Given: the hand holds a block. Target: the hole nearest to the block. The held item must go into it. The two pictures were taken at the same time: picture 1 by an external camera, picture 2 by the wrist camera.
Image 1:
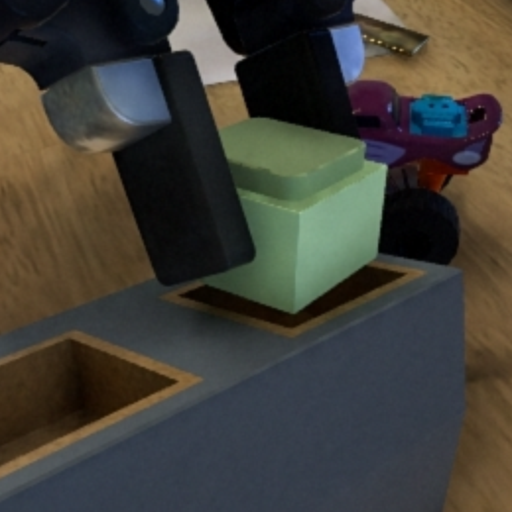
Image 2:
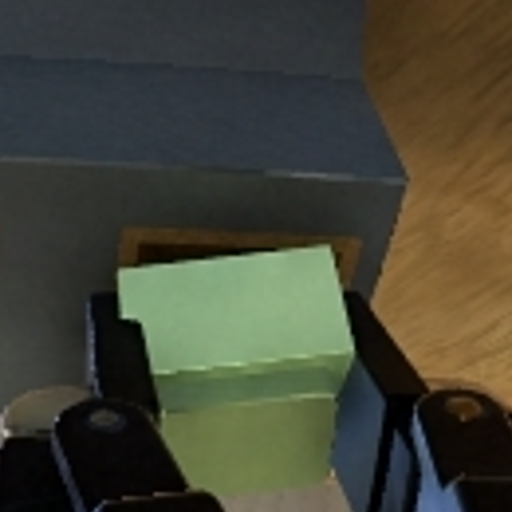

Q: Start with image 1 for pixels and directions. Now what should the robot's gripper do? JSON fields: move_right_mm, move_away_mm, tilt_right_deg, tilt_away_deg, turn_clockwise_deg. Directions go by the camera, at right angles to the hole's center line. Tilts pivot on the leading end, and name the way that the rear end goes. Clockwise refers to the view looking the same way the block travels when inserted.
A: {"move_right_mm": 4.0, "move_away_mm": -2.6, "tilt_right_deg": -8, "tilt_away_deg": 7, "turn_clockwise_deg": 12}
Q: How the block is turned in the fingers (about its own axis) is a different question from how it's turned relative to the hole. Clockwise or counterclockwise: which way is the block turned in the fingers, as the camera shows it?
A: counterclockwise
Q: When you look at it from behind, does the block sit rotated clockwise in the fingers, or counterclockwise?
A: counterclockwise
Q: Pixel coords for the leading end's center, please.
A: [268, 262]
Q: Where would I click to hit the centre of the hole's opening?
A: [291, 284]
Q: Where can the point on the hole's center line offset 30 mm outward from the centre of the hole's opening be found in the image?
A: [275, 130]
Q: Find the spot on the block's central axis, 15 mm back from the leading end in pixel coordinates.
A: [272, 189]
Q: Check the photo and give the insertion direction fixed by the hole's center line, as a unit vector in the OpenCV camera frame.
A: [0.11, 0.91, 0.41]
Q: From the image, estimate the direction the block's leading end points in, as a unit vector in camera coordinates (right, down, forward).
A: [-0.05, 0.86, 0.52]
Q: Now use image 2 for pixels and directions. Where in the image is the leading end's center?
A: [226, 321]
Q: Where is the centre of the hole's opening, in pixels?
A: [225, 324]
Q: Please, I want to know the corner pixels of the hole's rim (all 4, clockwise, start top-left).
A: [138, 241], [342, 252], [299, 396], [116, 391]
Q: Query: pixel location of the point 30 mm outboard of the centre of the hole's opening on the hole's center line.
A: [250, 464]
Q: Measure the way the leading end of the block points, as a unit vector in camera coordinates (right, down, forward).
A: [0.01, -0.77, 0.64]
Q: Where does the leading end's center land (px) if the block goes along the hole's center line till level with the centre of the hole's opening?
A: [223, 303]
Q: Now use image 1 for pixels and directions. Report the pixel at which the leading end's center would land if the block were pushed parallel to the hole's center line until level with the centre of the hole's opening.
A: [271, 282]
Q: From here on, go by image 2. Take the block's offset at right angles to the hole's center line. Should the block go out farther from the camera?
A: Yes
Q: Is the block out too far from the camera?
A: No
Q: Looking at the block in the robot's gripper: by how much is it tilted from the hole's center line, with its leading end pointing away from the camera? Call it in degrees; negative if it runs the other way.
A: -11
